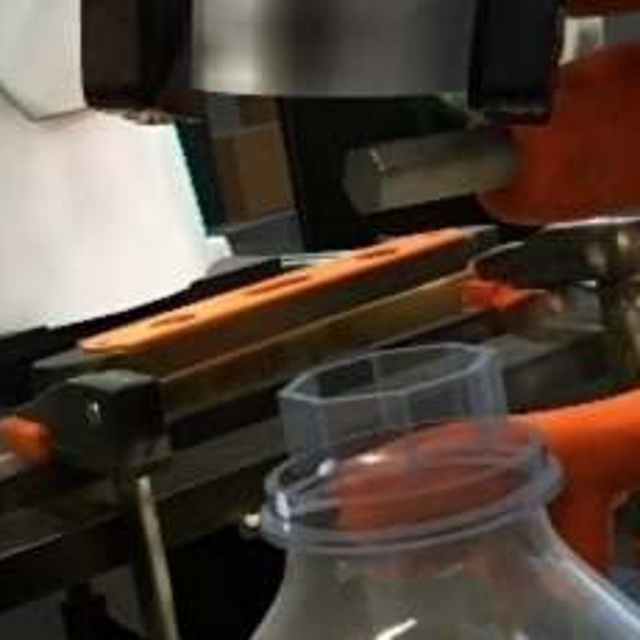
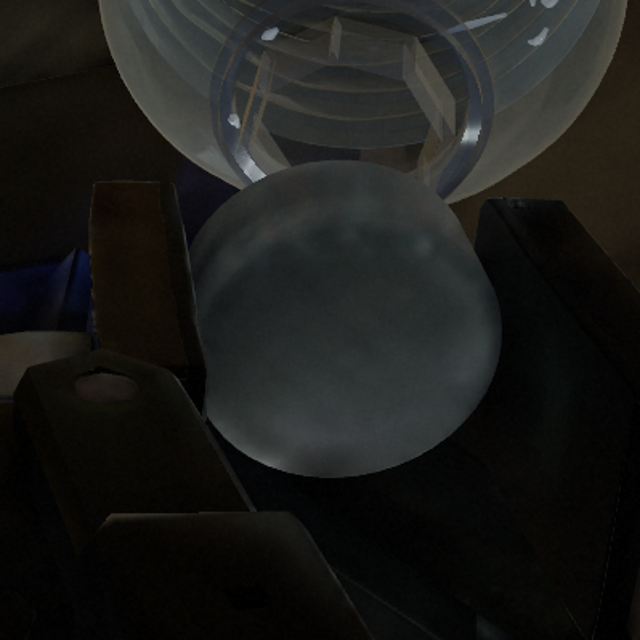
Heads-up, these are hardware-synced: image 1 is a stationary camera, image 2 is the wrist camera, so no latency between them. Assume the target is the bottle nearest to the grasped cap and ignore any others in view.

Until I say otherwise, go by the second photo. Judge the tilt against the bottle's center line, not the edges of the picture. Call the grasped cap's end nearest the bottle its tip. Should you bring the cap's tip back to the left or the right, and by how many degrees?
The right, 12°
